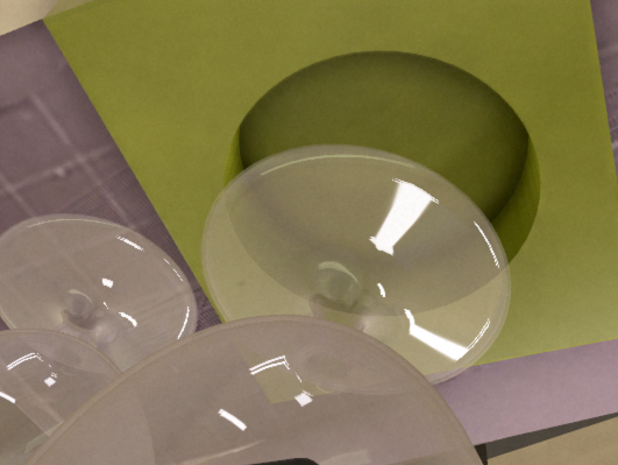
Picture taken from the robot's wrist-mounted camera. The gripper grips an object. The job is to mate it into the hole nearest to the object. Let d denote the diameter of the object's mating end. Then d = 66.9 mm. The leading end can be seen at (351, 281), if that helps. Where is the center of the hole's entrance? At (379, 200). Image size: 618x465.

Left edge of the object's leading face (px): (202, 259)
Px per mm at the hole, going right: 4.3
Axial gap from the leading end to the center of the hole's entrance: 22.3 mm
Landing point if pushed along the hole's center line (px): (355, 221)
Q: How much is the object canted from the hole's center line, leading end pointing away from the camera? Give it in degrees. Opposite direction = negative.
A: 1.1
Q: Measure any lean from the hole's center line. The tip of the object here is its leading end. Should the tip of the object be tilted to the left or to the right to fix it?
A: The tip should be tilted to the left.
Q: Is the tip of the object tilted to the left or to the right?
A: The tip is tilted to the right.
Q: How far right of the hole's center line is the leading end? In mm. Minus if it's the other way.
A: -5.2
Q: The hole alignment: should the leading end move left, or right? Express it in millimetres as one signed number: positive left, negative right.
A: -5.2
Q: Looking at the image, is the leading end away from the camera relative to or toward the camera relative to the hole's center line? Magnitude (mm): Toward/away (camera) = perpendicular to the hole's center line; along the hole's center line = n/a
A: Away, 6.2 mm
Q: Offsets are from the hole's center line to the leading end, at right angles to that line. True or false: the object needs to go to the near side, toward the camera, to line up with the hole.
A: True
